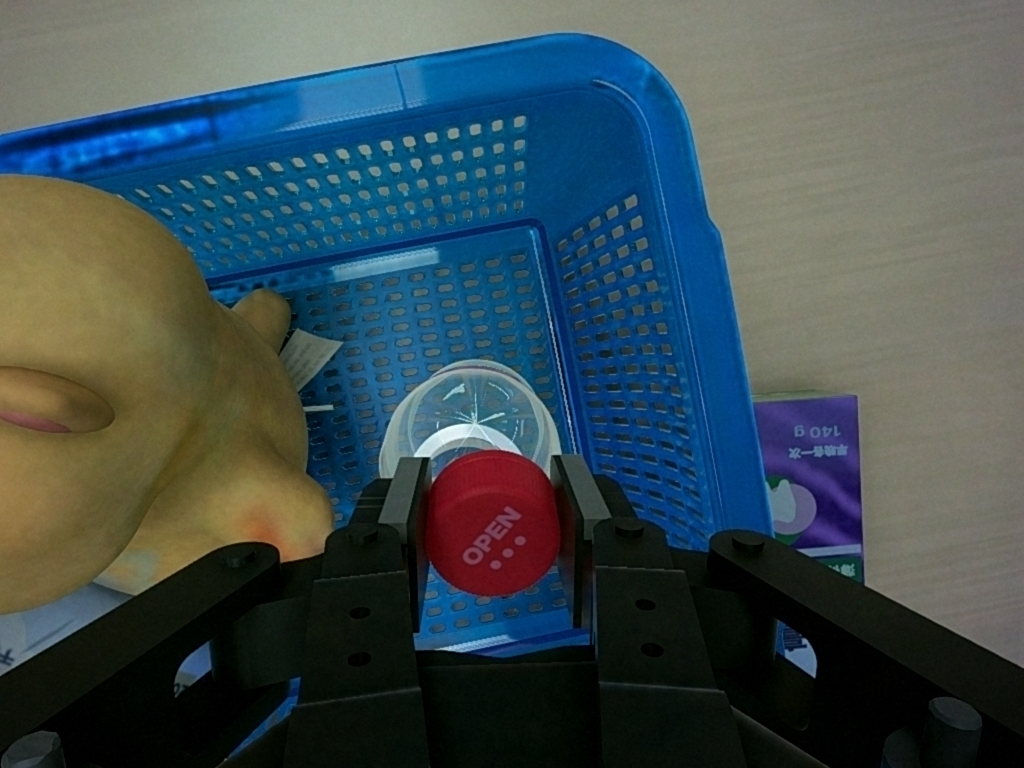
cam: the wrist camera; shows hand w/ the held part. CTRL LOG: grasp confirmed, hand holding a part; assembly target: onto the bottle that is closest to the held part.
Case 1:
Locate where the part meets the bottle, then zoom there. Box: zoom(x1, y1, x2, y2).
zoom(300, 290, 640, 630)
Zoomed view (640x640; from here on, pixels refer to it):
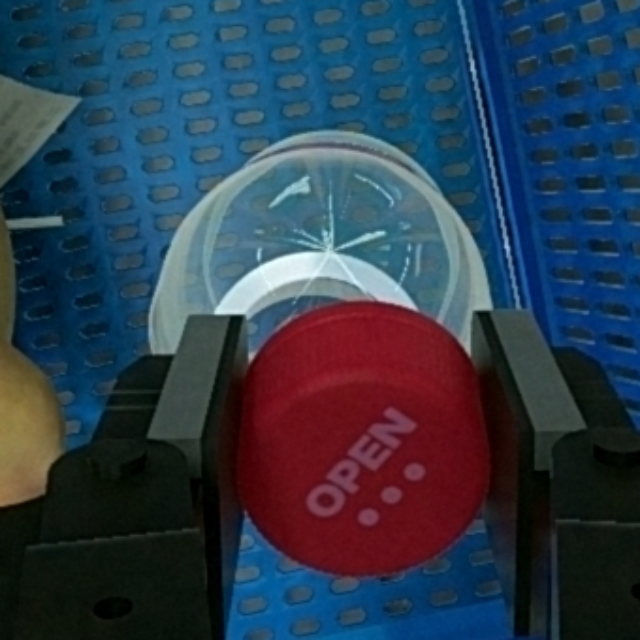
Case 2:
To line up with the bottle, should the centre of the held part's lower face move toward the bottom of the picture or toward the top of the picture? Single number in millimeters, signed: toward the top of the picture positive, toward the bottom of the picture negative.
-0.2
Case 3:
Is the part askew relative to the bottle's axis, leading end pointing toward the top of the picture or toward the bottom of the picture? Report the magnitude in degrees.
Up, 19.6 deg
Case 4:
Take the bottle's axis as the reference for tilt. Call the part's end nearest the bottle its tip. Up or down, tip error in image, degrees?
Up 19.6°
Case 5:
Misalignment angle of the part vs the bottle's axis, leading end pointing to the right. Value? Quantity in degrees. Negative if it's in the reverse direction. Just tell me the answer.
-0.9
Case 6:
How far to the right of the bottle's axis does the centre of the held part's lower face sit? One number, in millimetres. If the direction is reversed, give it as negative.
+6.0
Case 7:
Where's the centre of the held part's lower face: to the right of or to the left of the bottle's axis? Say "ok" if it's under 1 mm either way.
Right
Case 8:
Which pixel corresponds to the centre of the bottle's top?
x=316, y=368
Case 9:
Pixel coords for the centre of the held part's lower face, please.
x=361, y=405
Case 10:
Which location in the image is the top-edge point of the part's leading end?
x=362, y=299
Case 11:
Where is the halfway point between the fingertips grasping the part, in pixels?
x=361, y=408
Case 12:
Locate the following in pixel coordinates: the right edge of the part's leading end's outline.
x=481, y=403
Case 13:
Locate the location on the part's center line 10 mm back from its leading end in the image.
x=363, y=454
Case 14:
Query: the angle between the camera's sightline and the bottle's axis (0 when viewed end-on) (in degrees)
11.8 deg
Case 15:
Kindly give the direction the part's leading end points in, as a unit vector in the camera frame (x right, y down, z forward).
[-0.05, -0.39, 0.92]
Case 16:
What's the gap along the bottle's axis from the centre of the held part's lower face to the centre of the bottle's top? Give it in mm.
Hard to tell from nearly end-on: roughly 15 to 34 mm. A look from the side would help.
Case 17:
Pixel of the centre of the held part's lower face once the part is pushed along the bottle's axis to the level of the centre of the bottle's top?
x=360, y=367
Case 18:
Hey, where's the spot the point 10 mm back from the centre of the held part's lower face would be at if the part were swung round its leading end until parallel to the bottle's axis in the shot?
x=361, y=426
